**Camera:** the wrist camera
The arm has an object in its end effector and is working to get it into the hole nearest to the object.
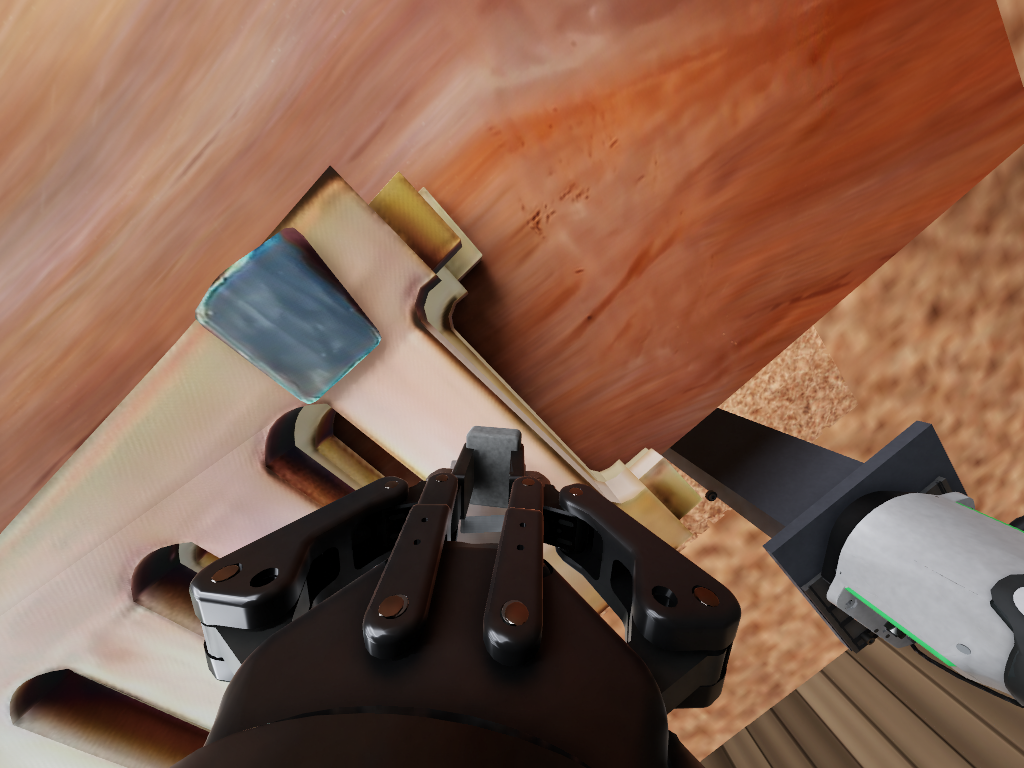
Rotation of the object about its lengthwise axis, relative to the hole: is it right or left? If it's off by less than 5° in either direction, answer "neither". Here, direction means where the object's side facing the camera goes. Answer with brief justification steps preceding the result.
Across its leading end, its midline runs from (469, 498) to (517, 504)
Matched to the hole, that would run from (468, 502) to (517, 500)
So it's rolled about 13° left
Answer: Left
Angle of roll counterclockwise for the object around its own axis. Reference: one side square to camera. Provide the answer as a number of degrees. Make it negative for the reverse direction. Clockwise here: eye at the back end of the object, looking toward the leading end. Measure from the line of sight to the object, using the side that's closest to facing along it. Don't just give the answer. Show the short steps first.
Across its leading end, its midline runs from (469, 498) to (517, 504)
Square to the camera, that would run from (468, 501) to (517, 501)
So it's rolled about 10° clockwise
Answer: -10
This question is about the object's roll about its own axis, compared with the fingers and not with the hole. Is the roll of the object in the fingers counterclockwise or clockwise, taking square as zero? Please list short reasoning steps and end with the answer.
Across its leading end, its midline runs from (469, 498) to (517, 504)
Square in the fingers, that would run from (468, 500) to (517, 502)
So it's rolled about 6° clockwise
Answer: Clockwise
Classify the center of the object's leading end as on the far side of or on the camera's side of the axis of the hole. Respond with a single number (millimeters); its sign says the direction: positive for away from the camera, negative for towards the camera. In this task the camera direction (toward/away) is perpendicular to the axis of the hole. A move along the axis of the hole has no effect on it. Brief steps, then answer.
Leading end at (492, 501), hole at (488, 523)
Gap along the axis ≈ 9.0 mm
Pushed straight in, it lands at (492, 515)
Its miss has a component of 7.9 px away from the camera
Scale that way ≈ 1.2 px/mm
Offset = 7.9 / 1.2 = 6.6 mm
Answer: +6.6
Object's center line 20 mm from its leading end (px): (493, 468)
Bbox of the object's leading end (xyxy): [466, 492, 518, 510]
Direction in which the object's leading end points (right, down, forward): [-0.03, 0.97, 0.23]
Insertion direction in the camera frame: [-0.03, 0.98, 0.22]
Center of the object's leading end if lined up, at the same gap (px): (488, 508)
